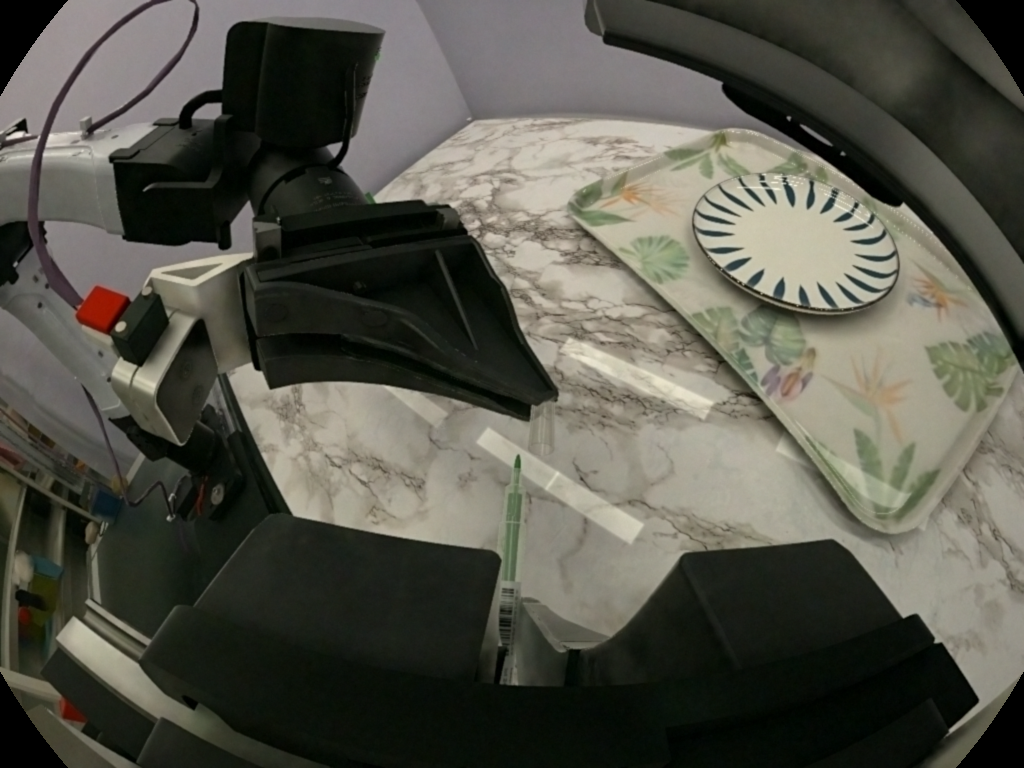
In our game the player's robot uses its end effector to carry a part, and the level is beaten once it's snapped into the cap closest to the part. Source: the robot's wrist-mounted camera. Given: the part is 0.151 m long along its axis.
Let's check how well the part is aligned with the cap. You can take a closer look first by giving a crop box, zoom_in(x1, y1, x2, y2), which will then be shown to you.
zoom_in(470, 410, 590, 530)
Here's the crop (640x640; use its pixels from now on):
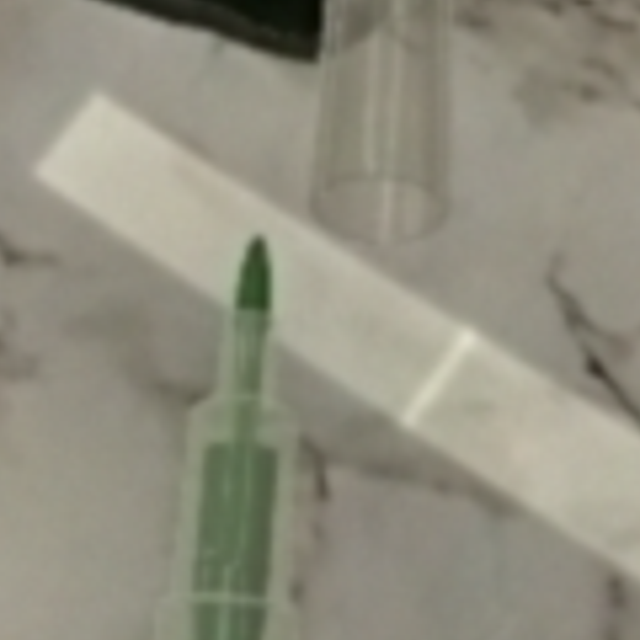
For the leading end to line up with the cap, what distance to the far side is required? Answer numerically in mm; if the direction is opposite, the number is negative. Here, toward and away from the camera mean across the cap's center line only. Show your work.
Leading end at (258, 234), cap at (379, 209)
Gap along the axis ≈ 2.5 mm
Pushed straight in, it lands at (261, 204)
Its miss has a component of 2.6 px to the far side
Scale that way ≈ 6.9 px/mm
Offset = 2.6 / 6.9 = 0.4 mm
Final answer: -0.4
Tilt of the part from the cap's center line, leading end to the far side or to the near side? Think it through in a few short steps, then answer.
If it were straight, the part would be seen about 61° from end-on
It's seen about 72° from end-on
Its rear end leans 72 - 61 = 11° to the far side, so its leading end points to the near side
Final answer: near side
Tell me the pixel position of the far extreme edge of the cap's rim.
(375, 238)
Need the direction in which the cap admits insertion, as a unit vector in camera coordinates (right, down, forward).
[0.09, -0.77, 0.63]
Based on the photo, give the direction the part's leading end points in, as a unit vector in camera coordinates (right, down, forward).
[0.08, -0.88, 0.46]
